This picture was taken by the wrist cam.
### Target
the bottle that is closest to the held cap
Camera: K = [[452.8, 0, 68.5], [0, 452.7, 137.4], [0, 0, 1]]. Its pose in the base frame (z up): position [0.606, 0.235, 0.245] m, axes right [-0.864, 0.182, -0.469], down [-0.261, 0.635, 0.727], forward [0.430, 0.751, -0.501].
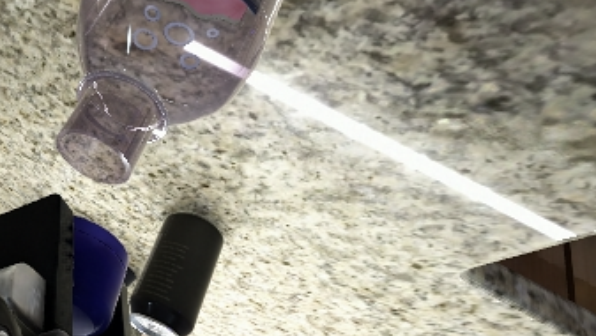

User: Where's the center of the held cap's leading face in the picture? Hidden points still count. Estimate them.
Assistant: (75, 247)
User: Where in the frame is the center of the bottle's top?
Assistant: (92, 158)
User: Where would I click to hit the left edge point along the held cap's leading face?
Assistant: (26, 224)
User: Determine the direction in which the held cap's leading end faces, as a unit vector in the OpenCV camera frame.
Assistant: [0.31, -0.67, 0.68]
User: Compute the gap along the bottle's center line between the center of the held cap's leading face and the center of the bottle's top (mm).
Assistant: 25 mm
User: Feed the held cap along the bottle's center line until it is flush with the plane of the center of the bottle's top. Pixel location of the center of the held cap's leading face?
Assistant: (114, 176)
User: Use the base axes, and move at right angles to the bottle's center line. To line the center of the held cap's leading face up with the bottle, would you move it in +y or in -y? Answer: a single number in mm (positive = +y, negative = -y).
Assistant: -6
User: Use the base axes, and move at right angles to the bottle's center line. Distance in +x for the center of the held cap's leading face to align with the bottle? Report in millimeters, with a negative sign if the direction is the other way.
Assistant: 7
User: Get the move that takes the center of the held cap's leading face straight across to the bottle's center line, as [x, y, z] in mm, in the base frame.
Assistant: [6.6, -6.3, 0.0]
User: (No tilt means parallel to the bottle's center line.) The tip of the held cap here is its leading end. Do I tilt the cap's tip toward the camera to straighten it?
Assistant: Yes.
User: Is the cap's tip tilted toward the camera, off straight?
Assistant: No.
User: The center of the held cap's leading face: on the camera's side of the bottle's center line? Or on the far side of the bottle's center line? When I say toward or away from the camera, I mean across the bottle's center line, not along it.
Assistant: far side
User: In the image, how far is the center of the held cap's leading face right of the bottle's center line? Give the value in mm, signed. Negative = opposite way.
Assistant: 9
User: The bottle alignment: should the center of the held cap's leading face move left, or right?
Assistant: left
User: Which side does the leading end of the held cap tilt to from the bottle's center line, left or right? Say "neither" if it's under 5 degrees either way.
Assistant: left
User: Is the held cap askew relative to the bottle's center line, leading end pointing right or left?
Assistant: left
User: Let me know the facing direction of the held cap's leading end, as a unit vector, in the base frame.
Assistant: [0.19, 0.14, -0.97]
